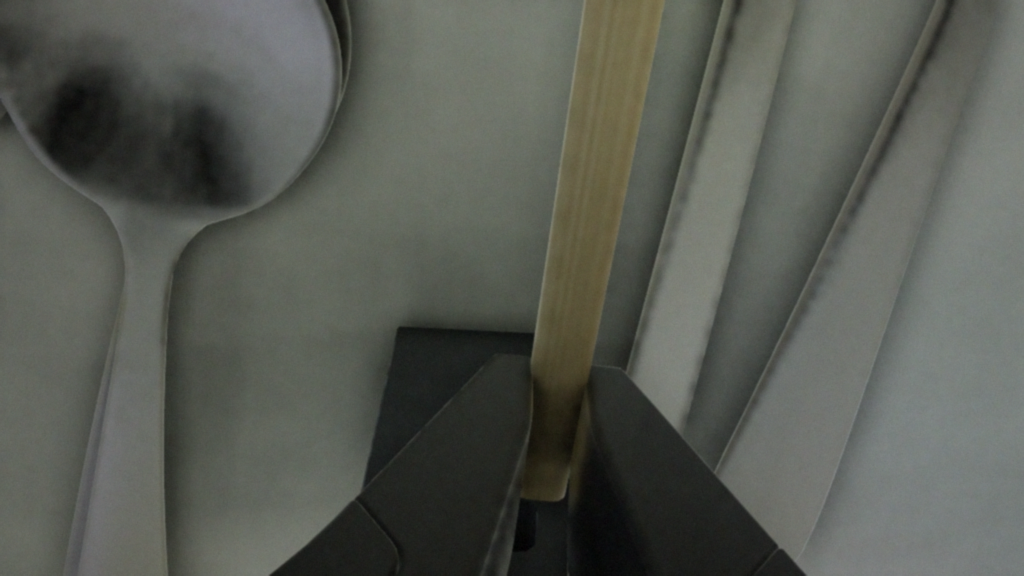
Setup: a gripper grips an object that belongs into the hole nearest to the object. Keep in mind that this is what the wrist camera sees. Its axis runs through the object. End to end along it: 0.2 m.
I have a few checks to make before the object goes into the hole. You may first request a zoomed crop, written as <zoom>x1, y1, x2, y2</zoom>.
<zoom>430, 276, 730, 576</zoom>
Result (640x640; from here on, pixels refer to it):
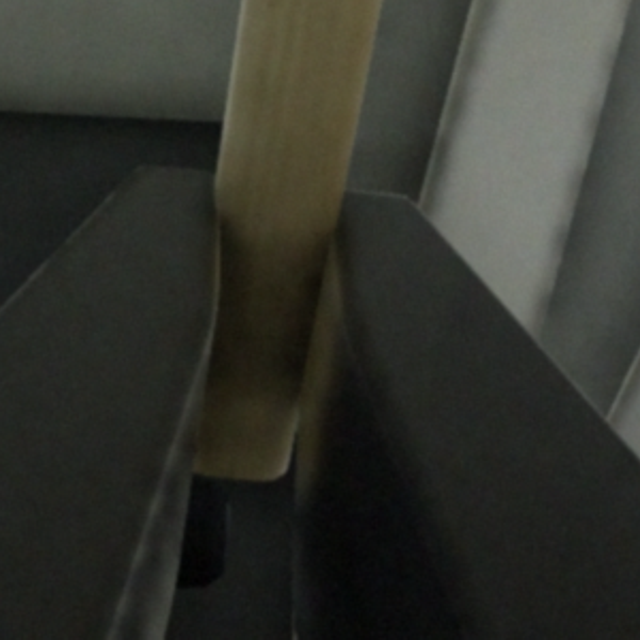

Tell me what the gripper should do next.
Tilt the object's back end 4° left and 7° to the far side, pivoting on its leading end. Shift the object 4.0 mm left. Then guide it straight in.

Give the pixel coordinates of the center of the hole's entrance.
[156, 529]

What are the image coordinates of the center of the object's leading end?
[233, 441]

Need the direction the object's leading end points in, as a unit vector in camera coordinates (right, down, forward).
[-0.09, 0.73, 0.68]

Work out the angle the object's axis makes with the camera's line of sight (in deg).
38

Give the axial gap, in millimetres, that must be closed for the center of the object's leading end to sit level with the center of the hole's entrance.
7.2 mm

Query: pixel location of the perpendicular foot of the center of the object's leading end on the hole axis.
[158, 435]

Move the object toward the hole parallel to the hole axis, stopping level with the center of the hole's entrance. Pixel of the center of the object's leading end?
[229, 535]
